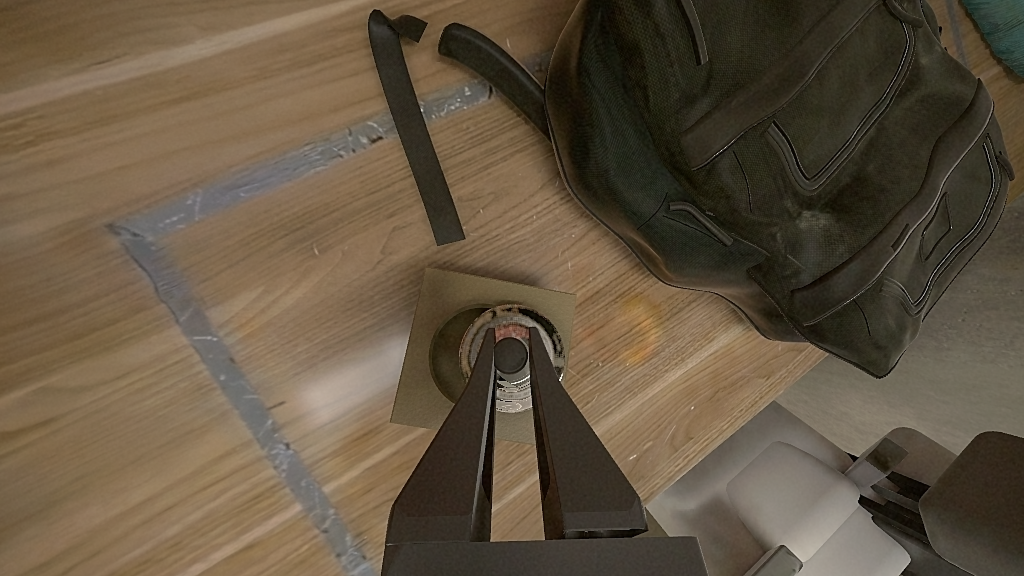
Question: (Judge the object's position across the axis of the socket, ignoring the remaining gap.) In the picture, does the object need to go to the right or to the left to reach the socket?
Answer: It needs to go to the left.

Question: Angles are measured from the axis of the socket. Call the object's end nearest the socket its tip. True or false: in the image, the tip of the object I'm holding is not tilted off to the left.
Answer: True
